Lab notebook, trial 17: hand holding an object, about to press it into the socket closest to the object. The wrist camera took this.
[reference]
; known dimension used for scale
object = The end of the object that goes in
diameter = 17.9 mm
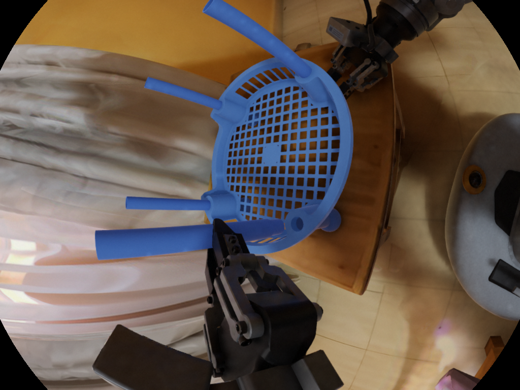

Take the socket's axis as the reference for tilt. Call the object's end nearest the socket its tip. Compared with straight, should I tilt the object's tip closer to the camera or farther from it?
Farther from the camera.
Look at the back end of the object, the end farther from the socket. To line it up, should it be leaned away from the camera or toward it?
Toward it
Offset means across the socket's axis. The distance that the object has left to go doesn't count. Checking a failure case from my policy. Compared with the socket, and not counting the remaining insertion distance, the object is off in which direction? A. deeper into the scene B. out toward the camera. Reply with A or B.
A
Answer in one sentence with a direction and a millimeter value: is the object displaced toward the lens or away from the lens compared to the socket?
It is displaced 5.1 mm away from the lens.
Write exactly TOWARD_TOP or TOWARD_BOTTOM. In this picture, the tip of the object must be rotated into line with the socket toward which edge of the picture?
TOWARD_BOTTOM
